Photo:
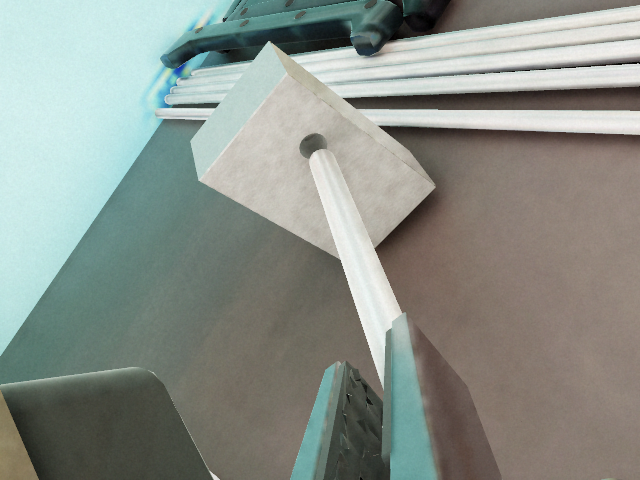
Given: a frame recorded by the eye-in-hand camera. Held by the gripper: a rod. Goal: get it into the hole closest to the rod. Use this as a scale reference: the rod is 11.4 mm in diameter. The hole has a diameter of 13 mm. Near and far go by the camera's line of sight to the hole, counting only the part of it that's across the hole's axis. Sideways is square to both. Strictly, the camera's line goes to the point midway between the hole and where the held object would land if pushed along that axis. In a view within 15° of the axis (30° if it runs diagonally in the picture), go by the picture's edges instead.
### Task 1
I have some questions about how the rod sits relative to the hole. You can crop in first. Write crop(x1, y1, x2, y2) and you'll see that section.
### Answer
crop(260, 110, 380, 230)
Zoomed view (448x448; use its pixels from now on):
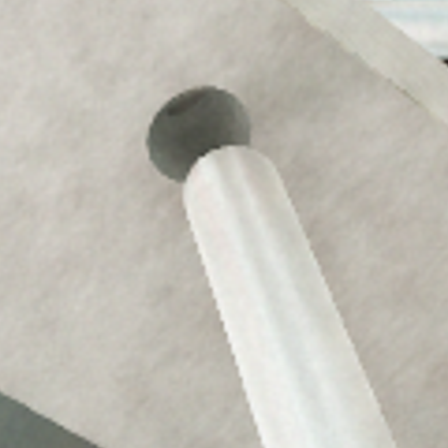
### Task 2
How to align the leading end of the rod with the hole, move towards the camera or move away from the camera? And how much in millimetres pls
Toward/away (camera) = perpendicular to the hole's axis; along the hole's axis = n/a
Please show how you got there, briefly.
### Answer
Leading end at [232, 191], hole at [199, 135]
Gap along the axis ≈ 11.4 mm
Pushed straight in, it lands at [206, 144]
Its miss has a component of 10.7 px away from the camera
Scale that way ≈ 7.03 px/mm
Offset = 10.7 / 7.03 = 1.5 mm
Answer: Towards, 1.5 mm
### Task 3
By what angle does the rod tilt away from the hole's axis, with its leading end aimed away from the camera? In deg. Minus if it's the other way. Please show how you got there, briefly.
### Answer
If it were straight, the rod would be seen about 34° from end-on
It's seen about 25° from end-on
Its back end leans 34 - 25 = 9° towards the camera, so its leading end points away from the camera
Answer: 9
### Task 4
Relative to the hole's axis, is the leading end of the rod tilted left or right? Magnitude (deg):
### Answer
Right, 3°
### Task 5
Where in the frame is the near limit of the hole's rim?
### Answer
[177, 94]
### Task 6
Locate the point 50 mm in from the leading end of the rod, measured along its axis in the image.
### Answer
[308, 392]
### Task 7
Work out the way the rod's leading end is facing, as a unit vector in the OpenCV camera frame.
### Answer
[-0.15, -0.51, 0.85]
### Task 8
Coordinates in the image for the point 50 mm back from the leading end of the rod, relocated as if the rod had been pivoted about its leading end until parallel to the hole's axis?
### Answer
[365, 443]
